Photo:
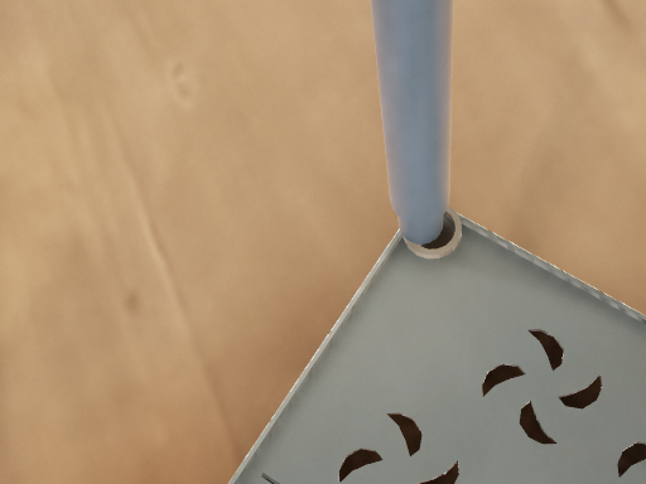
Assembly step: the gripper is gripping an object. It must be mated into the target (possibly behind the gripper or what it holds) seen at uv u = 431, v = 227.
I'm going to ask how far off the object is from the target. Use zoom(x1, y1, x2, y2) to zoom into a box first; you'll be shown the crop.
zoom(310, 150, 460, 300)
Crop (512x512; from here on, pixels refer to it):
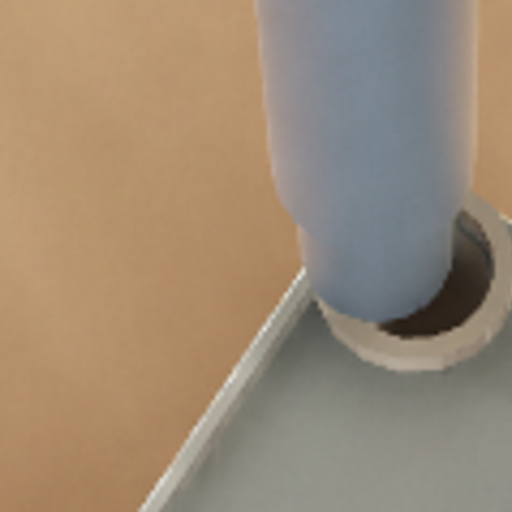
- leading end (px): (376, 251)
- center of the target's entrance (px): (414, 265)
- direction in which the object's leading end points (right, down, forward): [0.10, 0.38, 0.92]
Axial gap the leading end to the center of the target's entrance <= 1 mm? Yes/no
yes
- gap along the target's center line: 0.5 mm
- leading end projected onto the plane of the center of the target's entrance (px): (376, 253)
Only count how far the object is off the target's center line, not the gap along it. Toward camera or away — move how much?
1.2 mm toward the camera.
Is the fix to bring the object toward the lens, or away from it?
Toward the lens, 1.2 mm.
